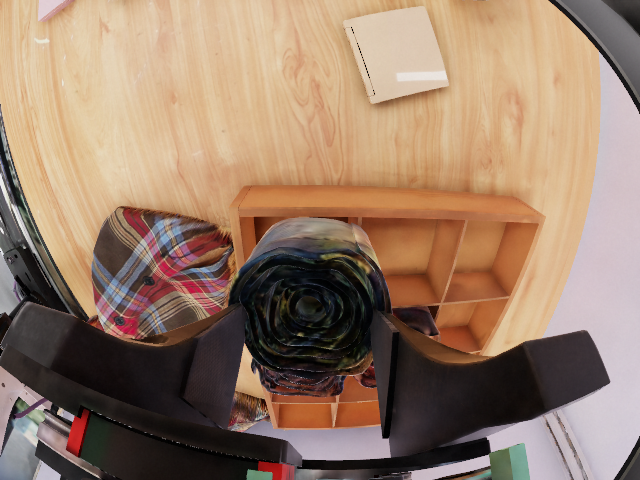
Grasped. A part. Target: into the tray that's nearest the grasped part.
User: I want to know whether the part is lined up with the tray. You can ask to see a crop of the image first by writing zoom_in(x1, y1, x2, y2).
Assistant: zoom_in(150, 110, 430, 390)
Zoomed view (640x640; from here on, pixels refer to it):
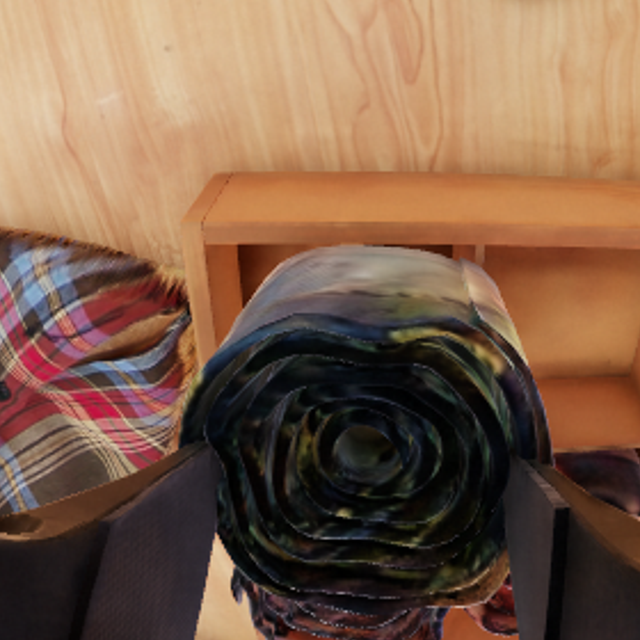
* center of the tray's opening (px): (341, 359)
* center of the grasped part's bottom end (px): (379, 370)
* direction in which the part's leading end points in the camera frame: [0.04, -0.33, 0.94]
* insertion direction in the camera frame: [-0.03, -0.48, 0.88]
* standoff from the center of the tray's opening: 10 mm
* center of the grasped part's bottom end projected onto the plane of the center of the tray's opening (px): (378, 352)

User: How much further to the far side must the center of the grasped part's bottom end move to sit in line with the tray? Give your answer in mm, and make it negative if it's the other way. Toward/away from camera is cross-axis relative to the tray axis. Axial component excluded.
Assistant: +3

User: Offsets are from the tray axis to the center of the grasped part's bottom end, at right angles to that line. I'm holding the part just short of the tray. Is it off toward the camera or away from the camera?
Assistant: It's off toward the camera.

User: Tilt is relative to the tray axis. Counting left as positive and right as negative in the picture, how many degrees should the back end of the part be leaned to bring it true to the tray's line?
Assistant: -4°

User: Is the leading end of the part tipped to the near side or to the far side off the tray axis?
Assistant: far side
